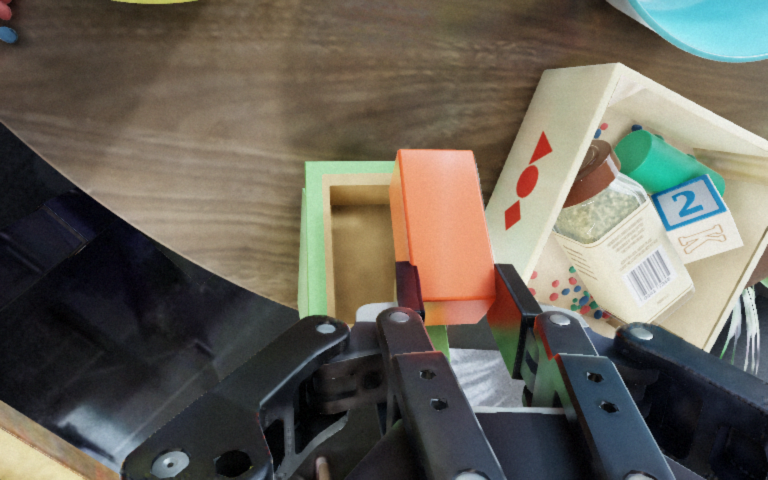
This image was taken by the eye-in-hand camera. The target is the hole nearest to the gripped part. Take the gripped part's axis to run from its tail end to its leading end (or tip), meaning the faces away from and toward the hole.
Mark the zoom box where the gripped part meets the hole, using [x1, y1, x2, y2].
[250, 50, 590, 390]
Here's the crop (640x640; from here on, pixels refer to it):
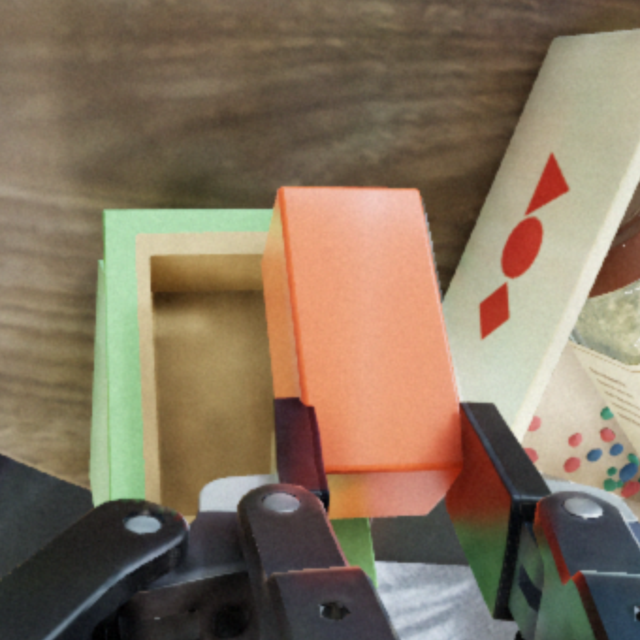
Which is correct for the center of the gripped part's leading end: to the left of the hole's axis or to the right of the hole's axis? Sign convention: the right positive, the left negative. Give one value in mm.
+23
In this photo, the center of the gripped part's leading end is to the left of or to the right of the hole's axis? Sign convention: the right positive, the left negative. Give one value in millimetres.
+23
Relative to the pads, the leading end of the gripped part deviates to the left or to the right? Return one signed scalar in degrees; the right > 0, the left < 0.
-6
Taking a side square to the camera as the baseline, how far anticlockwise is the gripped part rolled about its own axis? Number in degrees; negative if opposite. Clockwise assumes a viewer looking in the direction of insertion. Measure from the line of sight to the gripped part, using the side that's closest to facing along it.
+32
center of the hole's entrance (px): (227, 375)
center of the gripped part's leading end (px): (339, 382)
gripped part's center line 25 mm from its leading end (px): (368, 328)
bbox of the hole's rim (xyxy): [149, 253, 314, 517]
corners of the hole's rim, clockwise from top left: (149, 255), (283, 253), (314, 509), (161, 517)
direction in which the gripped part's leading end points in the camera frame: [-0.14, 0.44, 0.89]
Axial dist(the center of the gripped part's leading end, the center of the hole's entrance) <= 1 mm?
yes
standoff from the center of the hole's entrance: 1 mm
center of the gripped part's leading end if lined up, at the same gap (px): (227, 373)
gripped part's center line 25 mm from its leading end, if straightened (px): (365, 327)
